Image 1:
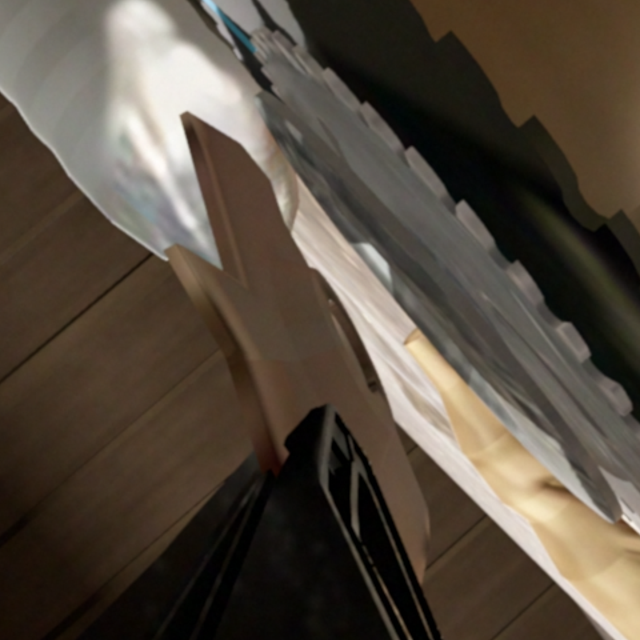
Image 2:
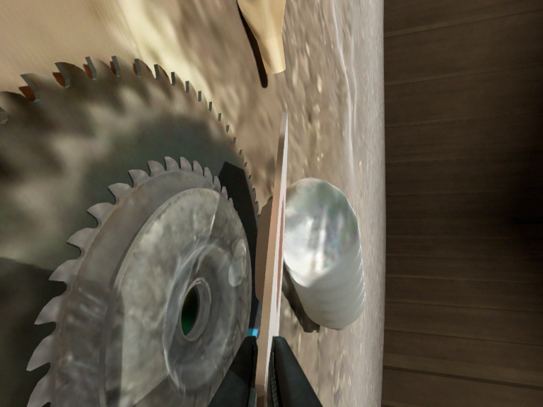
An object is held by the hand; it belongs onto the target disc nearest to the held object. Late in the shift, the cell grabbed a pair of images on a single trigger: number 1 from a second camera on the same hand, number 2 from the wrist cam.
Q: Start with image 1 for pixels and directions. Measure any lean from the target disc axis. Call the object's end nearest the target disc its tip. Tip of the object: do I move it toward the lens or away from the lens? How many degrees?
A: Away from the lens, 6°
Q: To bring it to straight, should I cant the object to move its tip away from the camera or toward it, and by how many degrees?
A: Tip away from the camera, 6°
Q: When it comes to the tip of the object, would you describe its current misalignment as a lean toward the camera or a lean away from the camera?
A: Toward
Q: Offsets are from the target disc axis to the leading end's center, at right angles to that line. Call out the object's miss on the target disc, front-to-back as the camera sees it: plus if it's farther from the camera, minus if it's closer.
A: +27.3 mm
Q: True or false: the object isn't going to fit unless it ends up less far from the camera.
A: True
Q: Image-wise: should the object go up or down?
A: Down
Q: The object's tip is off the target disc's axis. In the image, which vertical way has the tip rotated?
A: Down
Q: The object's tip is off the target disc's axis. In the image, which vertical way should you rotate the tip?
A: Up
